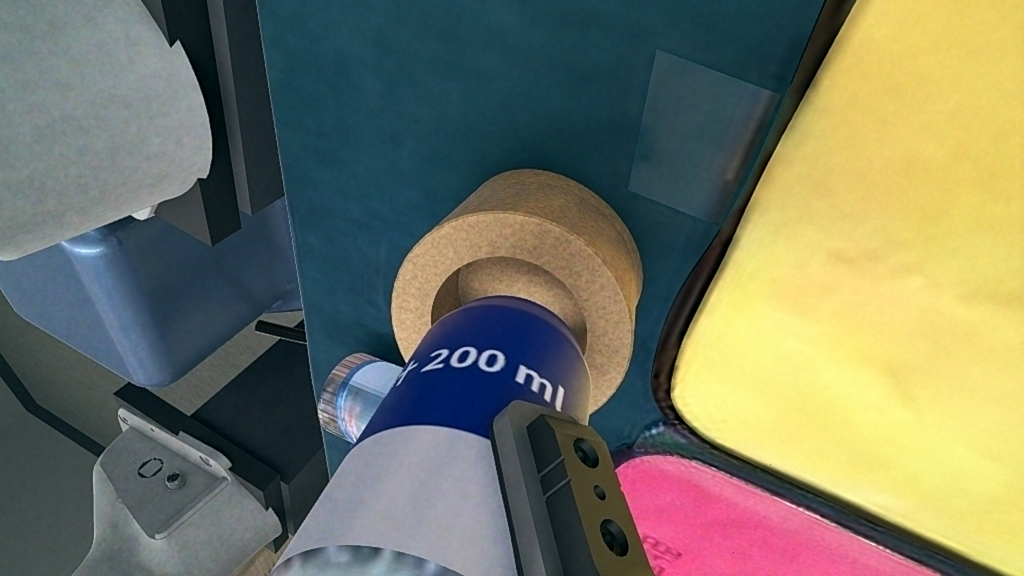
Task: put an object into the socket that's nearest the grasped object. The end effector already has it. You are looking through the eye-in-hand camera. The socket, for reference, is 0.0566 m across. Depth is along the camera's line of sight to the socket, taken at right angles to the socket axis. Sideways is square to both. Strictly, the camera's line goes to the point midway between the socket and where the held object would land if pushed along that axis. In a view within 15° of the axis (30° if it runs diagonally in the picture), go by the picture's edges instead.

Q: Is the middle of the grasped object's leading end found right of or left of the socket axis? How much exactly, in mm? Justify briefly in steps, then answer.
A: Leading end at [509, 361], socket at [506, 331]
Gap along the axis ≈ 14.4 mm
Pushed straight in, it lands at [518, 340]
Its miss has a component of 14.0 px right
Scale that way ≈ 2.83 px/mm
Offset = 14.0 / 2.83 = 4.9 mm
=> Right, 4.9 mm

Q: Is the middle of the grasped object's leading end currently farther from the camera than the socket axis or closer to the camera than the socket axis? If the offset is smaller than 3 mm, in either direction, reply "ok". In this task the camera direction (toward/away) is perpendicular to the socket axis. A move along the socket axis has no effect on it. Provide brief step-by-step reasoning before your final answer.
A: Leading end at [509, 361], socket at [506, 331]
Gap along the axis ≈ 14.4 mm
Pushed straight in, it lands at [518, 340]
Its miss has a component of 2.8 px farther from the camera
Scale that way ≈ 2.42 px/mm
Offset = 2.8 / 2.42 = 1.2 mm
=> ok

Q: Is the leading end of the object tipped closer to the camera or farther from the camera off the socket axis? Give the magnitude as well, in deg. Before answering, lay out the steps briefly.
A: If it were straight, the object would be seen about 34° from end-on
It's seen about 36° from end-on
Its back end leans 36 - 34 = 2° farther from the camera, so its leading end points closer to the camera
=> Closer, 2°

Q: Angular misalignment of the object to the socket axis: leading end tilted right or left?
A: Left
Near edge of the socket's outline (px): [537, 264]
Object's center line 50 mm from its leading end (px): [468, 471]
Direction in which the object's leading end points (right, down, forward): [0.20, -0.44, 0.87]
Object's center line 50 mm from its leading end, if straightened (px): [464, 463]
